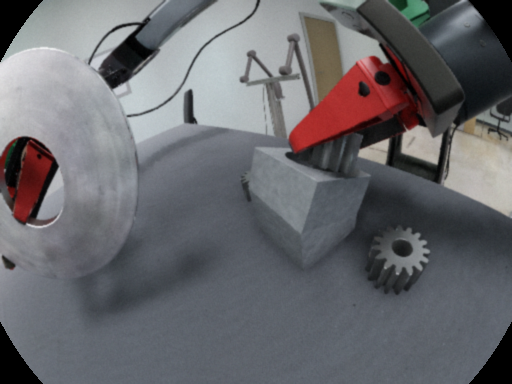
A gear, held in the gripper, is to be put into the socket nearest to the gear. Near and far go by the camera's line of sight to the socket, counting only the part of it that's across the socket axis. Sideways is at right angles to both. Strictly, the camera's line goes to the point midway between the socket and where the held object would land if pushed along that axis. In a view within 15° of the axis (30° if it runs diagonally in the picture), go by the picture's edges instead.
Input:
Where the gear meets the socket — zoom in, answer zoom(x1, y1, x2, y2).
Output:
zoom(260, 100, 390, 230)
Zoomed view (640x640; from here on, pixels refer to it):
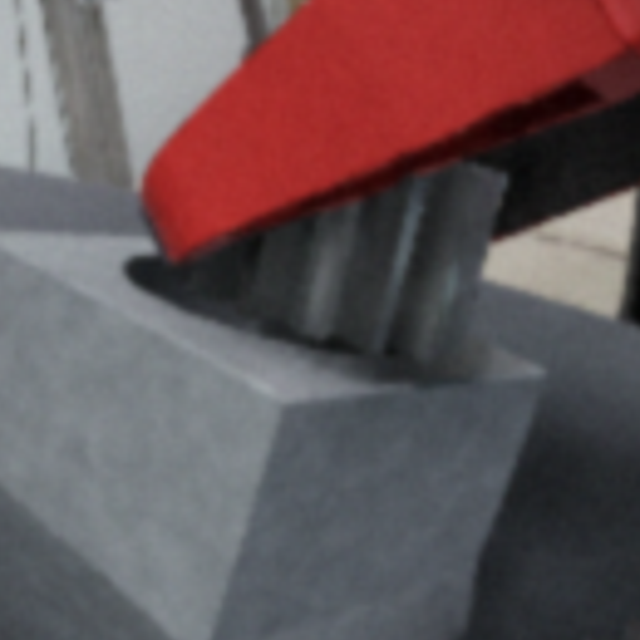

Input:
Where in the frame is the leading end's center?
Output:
[316, 306]

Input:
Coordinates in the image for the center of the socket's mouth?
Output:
[267, 298]

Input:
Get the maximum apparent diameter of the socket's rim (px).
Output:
298 px

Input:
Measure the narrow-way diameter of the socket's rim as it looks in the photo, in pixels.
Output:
67 px

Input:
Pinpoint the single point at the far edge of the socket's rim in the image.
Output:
[278, 272]

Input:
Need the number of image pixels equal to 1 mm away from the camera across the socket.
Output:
1.5

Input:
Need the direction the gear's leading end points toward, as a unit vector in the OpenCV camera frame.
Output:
[-0.15, 0.90, 0.40]

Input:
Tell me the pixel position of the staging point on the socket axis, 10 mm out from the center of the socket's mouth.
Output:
[284, 232]

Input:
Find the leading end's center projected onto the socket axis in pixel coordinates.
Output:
[270, 287]

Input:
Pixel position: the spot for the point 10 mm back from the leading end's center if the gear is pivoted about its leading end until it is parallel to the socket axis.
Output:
[334, 238]

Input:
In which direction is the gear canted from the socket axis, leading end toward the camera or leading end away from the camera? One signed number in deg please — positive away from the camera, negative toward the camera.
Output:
-1

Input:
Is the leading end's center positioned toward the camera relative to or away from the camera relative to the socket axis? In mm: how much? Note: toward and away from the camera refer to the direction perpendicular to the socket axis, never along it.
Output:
Unclear from this view: somewhere between 14 mm toward and 0 mm. I'd look again from closer, or from another side.
